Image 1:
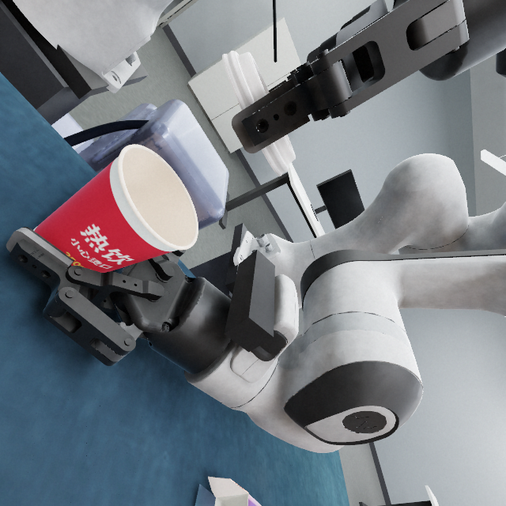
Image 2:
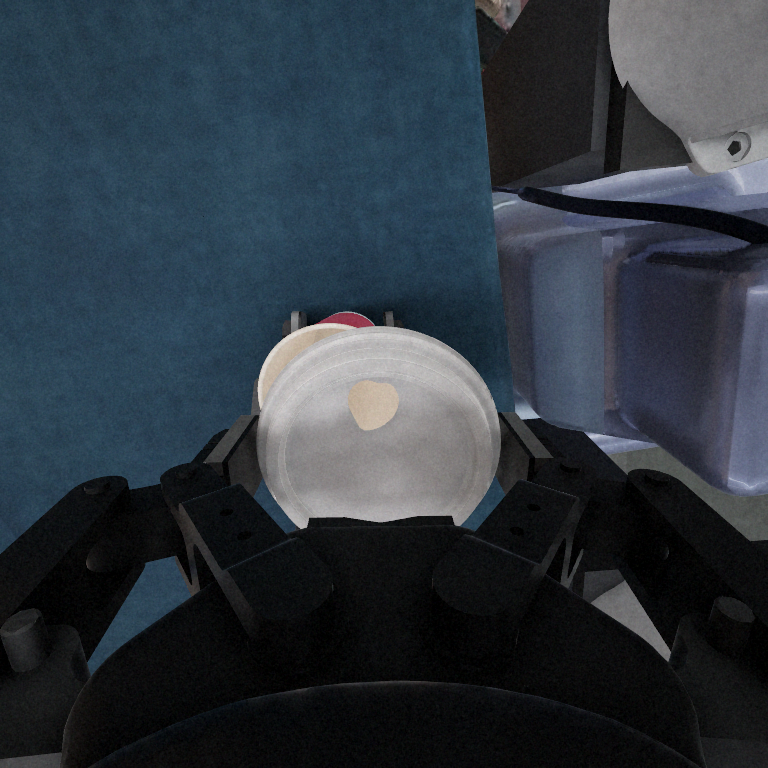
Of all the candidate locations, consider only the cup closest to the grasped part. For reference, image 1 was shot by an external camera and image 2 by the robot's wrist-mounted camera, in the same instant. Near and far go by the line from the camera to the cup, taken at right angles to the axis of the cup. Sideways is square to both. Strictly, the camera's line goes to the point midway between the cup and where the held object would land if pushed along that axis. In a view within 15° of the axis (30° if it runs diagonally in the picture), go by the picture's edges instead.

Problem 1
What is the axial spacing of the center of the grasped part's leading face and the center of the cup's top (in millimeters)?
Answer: 76.3
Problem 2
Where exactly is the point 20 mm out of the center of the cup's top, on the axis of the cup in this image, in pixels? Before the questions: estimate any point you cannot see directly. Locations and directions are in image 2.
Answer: (328, 413)
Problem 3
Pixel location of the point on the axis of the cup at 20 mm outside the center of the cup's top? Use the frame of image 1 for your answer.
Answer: (188, 184)
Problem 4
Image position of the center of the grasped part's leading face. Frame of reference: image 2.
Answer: (379, 444)
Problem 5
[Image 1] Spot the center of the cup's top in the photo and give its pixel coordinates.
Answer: (165, 197)
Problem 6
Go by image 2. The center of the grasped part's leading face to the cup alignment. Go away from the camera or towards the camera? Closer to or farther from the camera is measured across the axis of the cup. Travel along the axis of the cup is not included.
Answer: away
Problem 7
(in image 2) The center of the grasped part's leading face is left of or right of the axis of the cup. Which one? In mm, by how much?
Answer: 22.3 mm right
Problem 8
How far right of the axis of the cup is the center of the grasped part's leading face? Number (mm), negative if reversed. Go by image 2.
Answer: 22.3
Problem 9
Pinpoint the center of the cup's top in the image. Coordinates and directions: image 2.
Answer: (332, 397)
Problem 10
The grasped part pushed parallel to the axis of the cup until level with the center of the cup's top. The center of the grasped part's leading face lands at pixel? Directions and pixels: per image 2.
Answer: (380, 374)
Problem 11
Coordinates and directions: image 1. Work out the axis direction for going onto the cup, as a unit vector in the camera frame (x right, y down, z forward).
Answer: [-0.88, 0.37, 0.30]
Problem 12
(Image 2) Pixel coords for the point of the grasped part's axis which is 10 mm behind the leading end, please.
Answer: (379, 459)
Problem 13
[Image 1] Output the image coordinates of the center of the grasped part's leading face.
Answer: (254, 119)
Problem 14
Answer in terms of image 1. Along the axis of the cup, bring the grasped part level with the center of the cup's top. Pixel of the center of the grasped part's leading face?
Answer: (166, 170)
